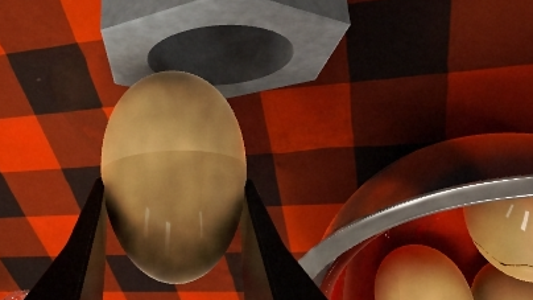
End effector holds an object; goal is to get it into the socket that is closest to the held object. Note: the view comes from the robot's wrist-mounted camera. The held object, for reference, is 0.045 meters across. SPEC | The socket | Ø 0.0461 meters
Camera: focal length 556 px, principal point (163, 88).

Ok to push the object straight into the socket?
No. Move the object 16.1 mm right and 7.9 mm to the near side. Then guide it straight in.
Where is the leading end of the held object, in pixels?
(170, 75)
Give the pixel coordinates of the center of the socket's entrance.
(219, 58)
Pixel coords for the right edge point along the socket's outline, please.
(293, 55)
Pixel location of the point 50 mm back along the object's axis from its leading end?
(175, 230)
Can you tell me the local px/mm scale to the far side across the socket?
1.3
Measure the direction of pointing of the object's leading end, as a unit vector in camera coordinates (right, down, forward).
[-0.03, -0.94, 0.35]
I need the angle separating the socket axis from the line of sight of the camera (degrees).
66 degrees
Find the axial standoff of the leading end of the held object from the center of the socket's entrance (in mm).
1.6 mm
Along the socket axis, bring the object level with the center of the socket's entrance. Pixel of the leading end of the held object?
(170, 70)
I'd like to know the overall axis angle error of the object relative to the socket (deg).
1 degree
